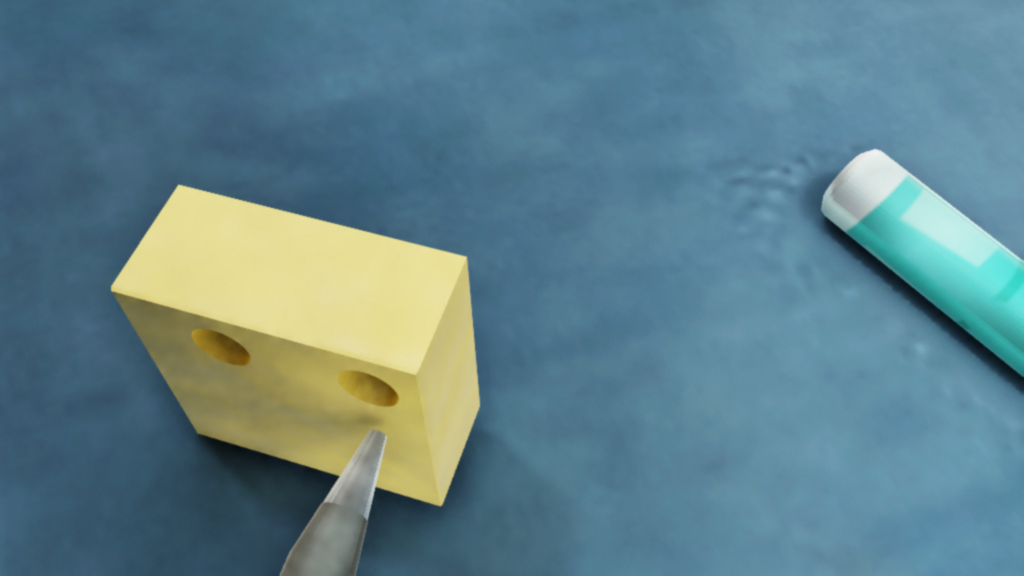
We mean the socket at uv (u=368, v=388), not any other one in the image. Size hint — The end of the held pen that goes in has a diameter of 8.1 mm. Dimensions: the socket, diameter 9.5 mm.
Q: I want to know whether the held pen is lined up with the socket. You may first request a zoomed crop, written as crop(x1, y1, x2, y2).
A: crop(250, 326, 500, 576)
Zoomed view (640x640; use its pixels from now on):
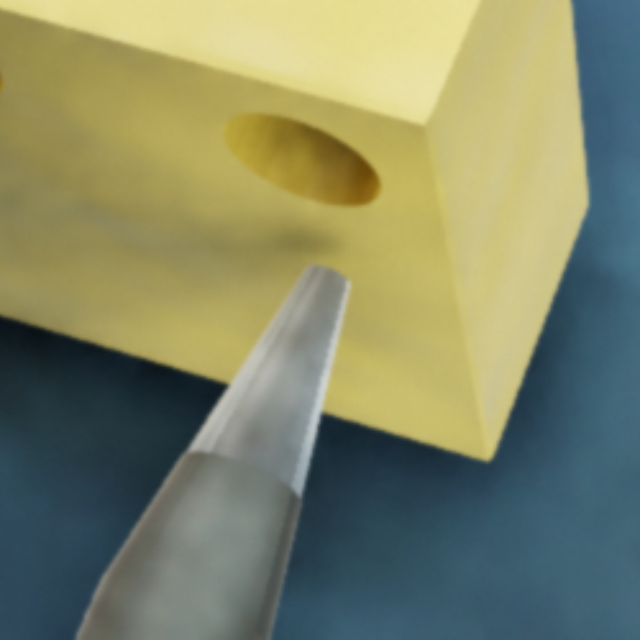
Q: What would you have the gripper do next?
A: Move the held pen 4.0 mm to the left and 8.0 mm toward the viewer. Then guide it straight in.
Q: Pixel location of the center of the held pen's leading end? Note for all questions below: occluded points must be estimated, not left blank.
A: [328, 276]
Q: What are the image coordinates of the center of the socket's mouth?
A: [302, 160]
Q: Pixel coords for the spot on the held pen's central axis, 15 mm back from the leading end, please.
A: [227, 513]
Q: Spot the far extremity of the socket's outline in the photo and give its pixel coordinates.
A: [289, 192]
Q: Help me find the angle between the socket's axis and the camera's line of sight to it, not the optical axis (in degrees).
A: 66°
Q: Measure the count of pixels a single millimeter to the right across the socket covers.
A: 17.8
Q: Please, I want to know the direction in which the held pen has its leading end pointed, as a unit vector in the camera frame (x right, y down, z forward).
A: [0.30, -0.80, 0.51]
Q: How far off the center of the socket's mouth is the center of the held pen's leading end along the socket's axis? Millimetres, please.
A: 2.5 mm
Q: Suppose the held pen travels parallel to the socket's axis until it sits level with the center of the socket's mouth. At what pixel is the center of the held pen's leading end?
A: [344, 240]
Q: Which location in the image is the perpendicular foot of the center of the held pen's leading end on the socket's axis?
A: [285, 198]
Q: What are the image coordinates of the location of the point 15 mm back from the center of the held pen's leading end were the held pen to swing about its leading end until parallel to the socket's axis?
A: [226, 510]
